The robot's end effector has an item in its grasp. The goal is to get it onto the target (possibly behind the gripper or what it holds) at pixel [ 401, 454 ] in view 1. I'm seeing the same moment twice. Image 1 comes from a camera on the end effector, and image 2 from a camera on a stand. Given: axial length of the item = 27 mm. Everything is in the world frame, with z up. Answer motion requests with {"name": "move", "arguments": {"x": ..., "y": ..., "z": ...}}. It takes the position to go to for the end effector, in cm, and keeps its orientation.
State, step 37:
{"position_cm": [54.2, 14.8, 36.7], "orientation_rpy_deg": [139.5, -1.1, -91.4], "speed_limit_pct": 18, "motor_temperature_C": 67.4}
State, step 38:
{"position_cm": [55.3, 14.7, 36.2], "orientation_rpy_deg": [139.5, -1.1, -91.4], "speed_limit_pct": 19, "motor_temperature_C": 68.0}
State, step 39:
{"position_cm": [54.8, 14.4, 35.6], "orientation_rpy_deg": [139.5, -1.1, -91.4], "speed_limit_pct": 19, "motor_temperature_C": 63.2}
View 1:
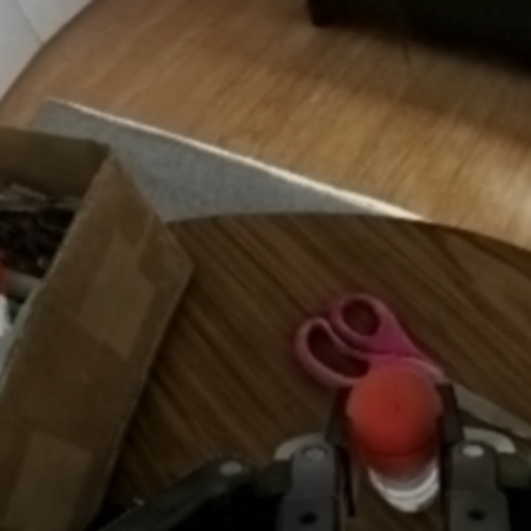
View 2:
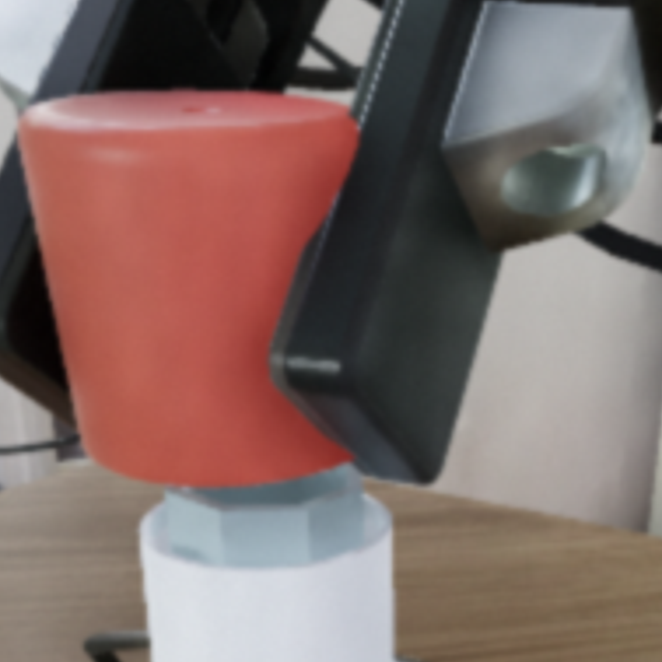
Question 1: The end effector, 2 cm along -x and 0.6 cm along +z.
{"name": "move", "arguments": {"x": 52.8, "y": 14.4, "z": 36.2}}
